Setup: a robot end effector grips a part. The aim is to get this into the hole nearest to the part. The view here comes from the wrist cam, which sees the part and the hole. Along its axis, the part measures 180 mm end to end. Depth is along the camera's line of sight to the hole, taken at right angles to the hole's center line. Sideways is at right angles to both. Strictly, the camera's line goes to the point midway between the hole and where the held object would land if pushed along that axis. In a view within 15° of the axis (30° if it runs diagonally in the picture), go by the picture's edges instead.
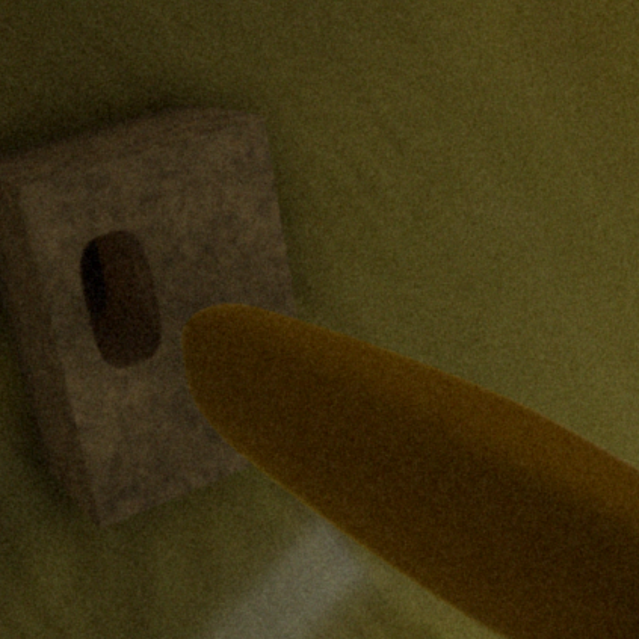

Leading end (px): (195, 352)
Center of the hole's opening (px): (121, 300)
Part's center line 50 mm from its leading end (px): (519, 526)
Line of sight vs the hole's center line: 26.0°
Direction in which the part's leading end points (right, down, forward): [-0.55, -0.24, 0.80]
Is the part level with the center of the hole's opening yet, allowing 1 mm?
No
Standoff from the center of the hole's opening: 35.2 mm
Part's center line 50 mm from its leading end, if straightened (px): (454, 512)
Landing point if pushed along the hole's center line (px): (97, 291)
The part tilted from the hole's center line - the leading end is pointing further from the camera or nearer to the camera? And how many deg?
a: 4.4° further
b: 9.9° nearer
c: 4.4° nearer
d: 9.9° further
b
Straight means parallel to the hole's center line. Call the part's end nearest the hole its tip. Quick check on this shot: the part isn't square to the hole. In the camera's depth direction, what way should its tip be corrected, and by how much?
Away from the camera, 9.9°
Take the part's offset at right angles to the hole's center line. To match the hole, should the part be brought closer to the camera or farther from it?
Farther
